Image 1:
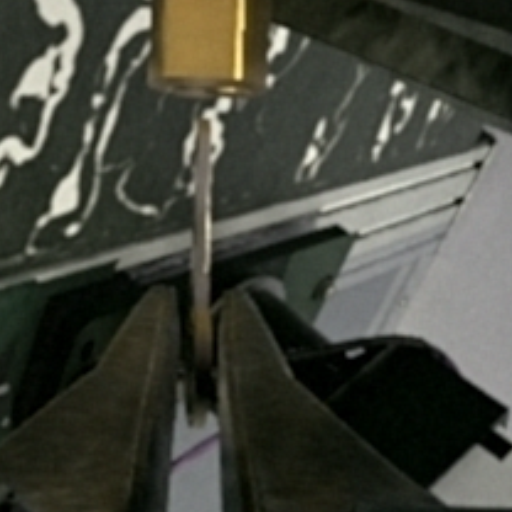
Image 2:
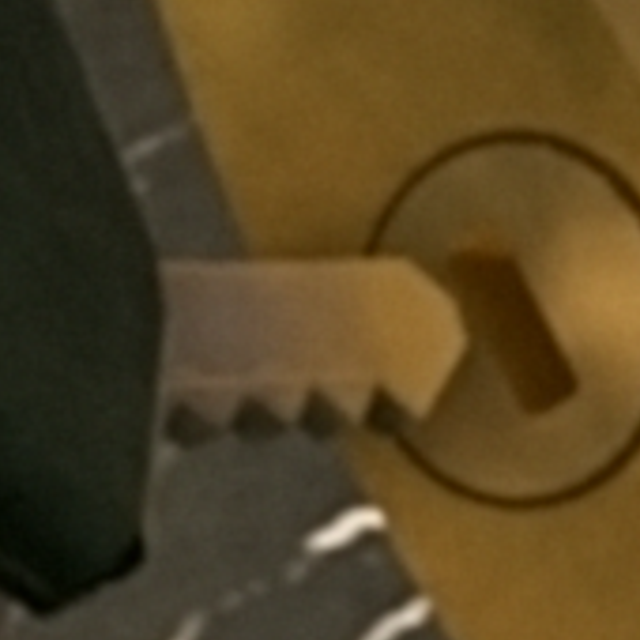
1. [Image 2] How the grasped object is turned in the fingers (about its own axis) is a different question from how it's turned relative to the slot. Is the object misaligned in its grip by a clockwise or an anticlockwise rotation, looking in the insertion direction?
Clockwise
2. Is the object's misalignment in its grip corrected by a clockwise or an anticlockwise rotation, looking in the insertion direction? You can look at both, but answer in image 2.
Anticlockwise
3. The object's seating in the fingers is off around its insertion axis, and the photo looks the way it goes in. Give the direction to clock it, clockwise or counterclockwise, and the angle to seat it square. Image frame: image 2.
counterclockwise, 5°
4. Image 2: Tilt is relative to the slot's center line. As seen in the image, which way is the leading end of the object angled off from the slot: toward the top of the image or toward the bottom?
bottom
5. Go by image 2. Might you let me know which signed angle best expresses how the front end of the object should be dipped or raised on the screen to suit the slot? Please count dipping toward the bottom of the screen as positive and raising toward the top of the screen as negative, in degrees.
-3°
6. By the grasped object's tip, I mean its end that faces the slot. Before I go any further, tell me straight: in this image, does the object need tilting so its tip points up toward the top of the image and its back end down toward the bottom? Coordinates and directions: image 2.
Yes
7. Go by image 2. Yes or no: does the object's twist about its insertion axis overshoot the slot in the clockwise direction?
Yes
